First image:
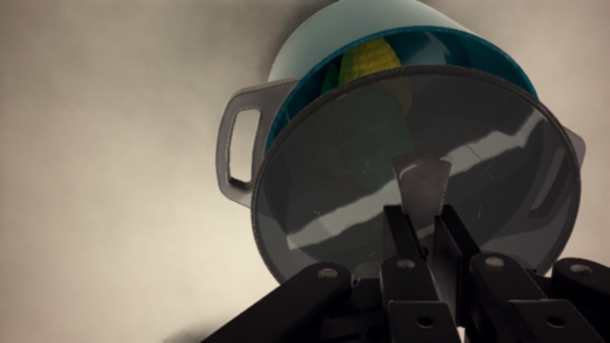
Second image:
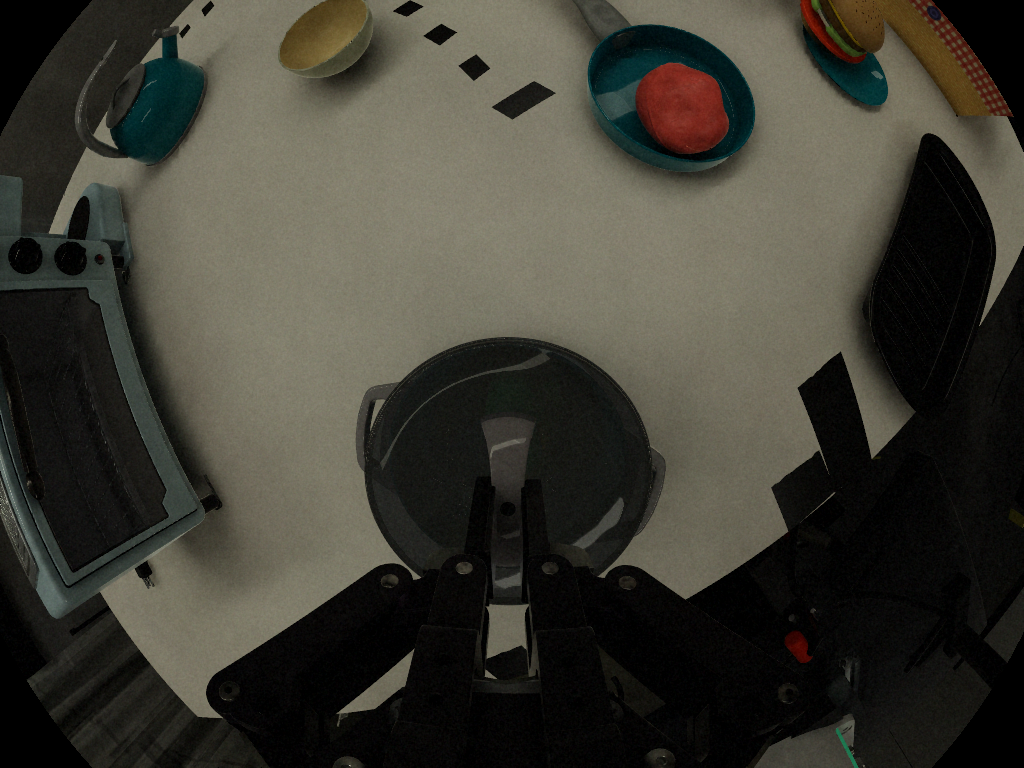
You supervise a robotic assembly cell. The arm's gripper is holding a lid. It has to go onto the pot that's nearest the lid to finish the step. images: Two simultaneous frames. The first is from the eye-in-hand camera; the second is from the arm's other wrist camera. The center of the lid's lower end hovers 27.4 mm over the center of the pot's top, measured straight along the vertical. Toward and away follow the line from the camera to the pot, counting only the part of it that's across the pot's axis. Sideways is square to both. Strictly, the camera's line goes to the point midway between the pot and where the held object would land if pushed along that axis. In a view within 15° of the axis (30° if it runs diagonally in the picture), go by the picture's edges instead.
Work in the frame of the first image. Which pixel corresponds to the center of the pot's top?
(405, 169)
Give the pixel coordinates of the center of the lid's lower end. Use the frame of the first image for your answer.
(410, 216)
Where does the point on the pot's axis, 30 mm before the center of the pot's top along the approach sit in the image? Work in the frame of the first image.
(427, 211)
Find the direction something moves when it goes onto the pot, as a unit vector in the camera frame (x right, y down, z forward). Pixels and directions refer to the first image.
[-0.08, -0.49, 0.87]
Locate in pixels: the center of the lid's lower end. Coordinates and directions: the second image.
(508, 486)
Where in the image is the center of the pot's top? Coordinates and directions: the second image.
(504, 468)
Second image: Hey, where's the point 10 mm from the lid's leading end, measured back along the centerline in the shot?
(508, 497)
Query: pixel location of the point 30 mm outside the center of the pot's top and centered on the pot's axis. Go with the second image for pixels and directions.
(494, 496)
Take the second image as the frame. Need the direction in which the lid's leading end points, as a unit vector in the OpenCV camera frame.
[0.00, -0.14, 0.99]
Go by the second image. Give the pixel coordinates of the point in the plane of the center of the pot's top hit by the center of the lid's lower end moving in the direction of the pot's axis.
(515, 461)
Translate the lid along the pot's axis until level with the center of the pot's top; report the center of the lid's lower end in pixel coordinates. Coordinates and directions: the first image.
(392, 178)
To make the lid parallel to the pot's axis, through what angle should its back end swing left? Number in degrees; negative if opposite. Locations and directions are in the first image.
-6
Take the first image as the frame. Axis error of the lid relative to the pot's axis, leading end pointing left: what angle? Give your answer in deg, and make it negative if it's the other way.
-6
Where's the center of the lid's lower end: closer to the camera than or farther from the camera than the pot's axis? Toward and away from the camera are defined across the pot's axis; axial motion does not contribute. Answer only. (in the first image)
Farther
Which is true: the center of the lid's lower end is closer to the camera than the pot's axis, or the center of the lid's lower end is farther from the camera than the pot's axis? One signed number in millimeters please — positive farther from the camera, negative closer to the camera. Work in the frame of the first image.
1.0
